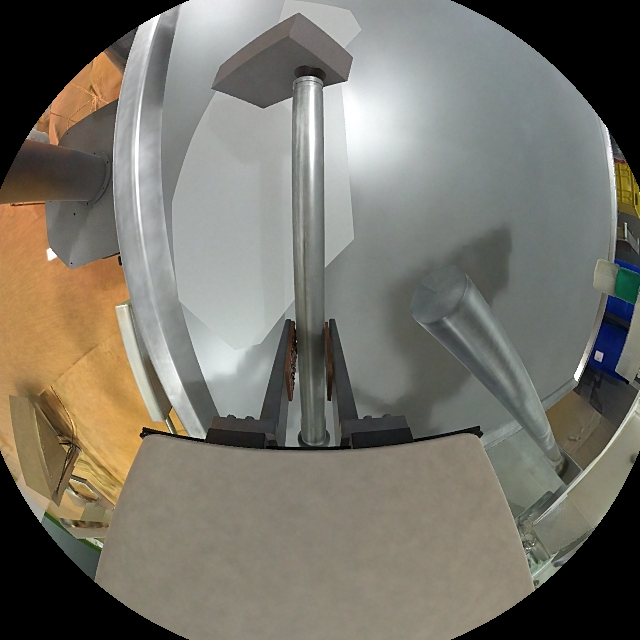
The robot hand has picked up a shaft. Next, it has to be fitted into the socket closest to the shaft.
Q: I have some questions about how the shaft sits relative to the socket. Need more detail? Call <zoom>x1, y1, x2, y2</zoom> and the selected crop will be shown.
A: <zoom>250, 30, 370, 150</zoom>
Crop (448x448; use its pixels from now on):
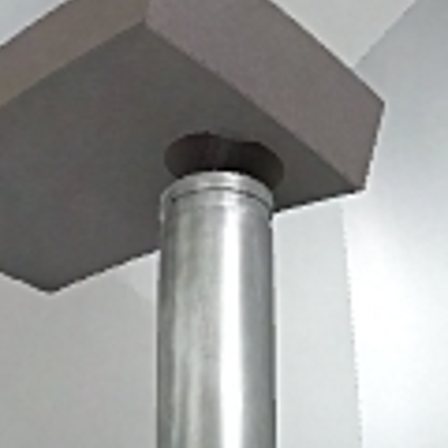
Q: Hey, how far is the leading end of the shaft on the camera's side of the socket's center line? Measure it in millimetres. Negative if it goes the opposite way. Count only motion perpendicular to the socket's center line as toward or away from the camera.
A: 2
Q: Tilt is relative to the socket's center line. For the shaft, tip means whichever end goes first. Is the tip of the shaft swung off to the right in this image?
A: No.
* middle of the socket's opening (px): (224, 165)
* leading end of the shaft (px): (216, 197)
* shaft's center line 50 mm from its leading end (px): (216, 430)
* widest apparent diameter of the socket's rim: 122 px
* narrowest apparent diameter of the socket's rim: 63 px
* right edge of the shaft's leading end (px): (271, 201)
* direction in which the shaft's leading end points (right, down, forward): [-0.01, -0.93, -0.36]
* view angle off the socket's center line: 53°
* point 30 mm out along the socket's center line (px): (188, 287)
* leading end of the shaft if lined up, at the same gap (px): (213, 201)
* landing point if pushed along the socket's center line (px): (227, 161)
